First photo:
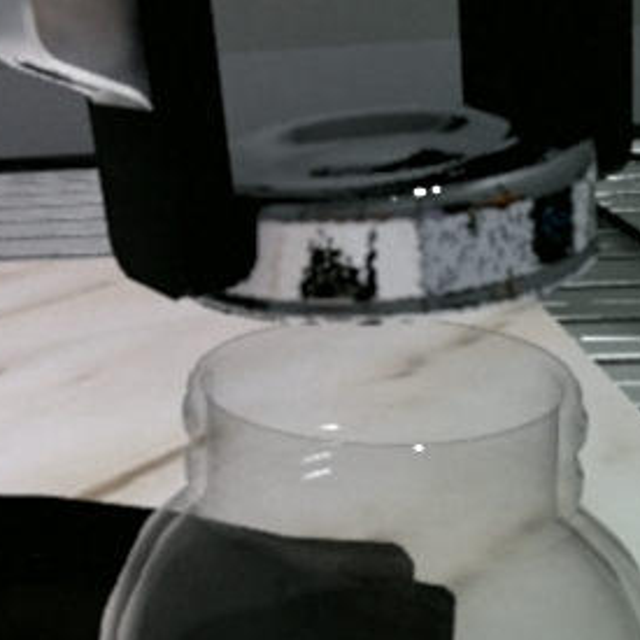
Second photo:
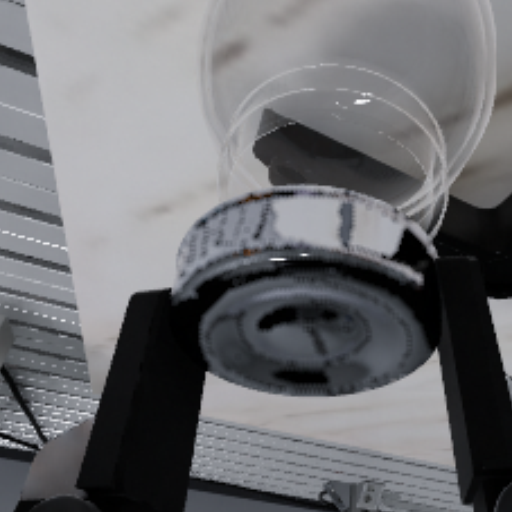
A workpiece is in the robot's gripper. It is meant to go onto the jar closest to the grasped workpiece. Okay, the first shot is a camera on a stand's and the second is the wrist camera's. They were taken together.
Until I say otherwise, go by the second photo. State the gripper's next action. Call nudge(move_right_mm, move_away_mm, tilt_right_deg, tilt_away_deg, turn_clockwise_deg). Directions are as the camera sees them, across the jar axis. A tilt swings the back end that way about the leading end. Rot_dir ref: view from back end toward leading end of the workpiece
nudge(2.2, -7.1, -4, 1, 0)
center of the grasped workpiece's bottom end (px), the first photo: (372, 253)
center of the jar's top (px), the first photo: (375, 372)
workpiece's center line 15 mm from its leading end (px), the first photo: (366, 138)
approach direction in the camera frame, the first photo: [0.08, 0.95, 0.31]
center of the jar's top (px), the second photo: (329, 213)
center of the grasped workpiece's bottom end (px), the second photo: (309, 283)
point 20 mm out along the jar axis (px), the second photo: (320, 290)
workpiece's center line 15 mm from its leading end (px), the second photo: (306, 347)
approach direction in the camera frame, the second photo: [0.08, -0.82, 0.56]
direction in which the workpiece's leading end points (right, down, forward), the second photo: [0.01, -0.82, 0.58]
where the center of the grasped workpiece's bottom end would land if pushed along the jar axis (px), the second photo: (316, 234)
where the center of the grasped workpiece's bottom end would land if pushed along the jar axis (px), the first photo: (371, 352)
